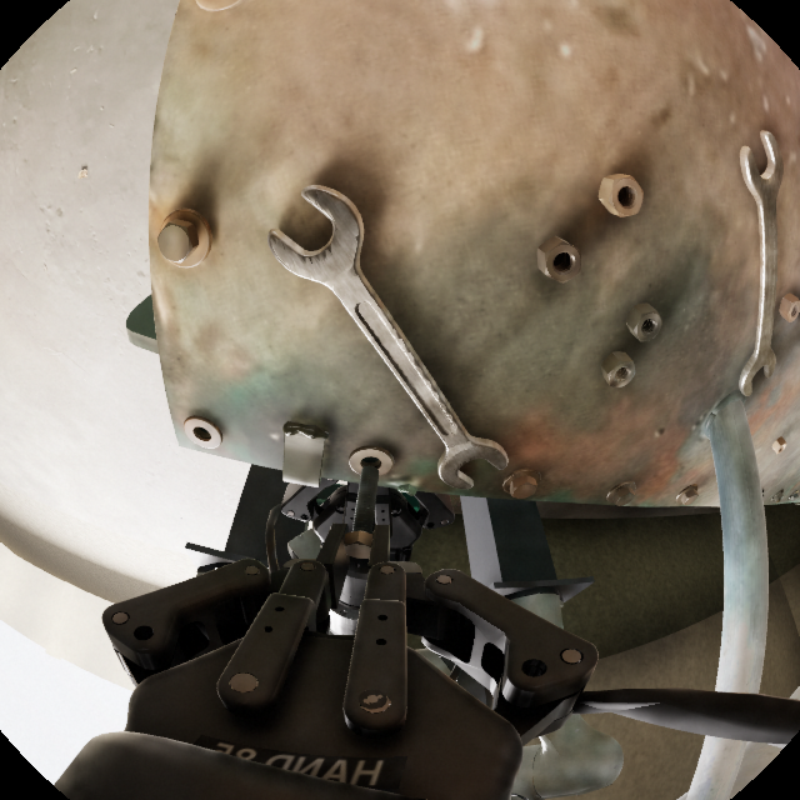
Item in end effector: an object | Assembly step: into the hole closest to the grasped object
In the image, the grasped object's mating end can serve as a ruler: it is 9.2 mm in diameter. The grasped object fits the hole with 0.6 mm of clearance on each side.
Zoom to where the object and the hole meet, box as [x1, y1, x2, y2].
[300, 410, 430, 540]
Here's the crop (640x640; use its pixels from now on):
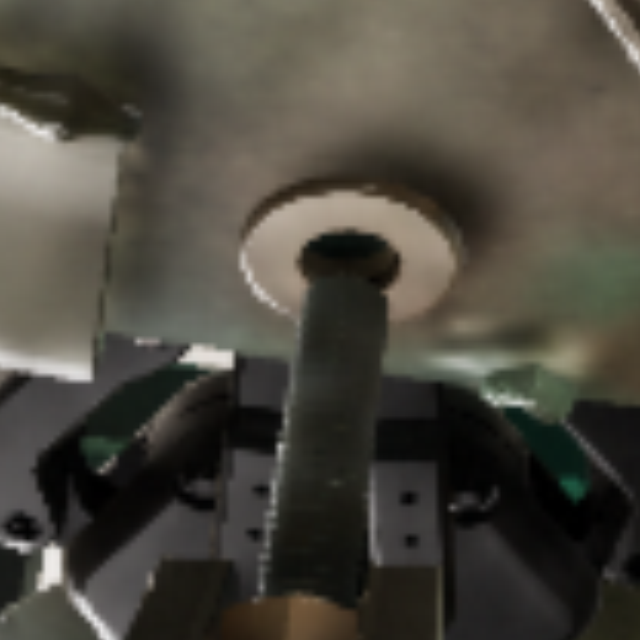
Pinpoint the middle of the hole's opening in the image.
[350, 264]
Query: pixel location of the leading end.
[347, 297]
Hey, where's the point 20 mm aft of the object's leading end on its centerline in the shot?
[325, 455]
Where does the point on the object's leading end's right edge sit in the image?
[391, 302]
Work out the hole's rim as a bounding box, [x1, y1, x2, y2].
[297, 229, 402, 297]
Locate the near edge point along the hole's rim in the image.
[352, 229]
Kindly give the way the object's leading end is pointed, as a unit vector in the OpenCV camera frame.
[0.05, -0.62, 0.78]
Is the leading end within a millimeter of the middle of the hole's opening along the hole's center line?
no
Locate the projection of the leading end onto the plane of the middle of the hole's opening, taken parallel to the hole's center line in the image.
[349, 254]
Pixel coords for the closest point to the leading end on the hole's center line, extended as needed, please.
[347, 307]
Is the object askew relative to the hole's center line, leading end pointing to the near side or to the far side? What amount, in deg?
0°
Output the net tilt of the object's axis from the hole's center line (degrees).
3
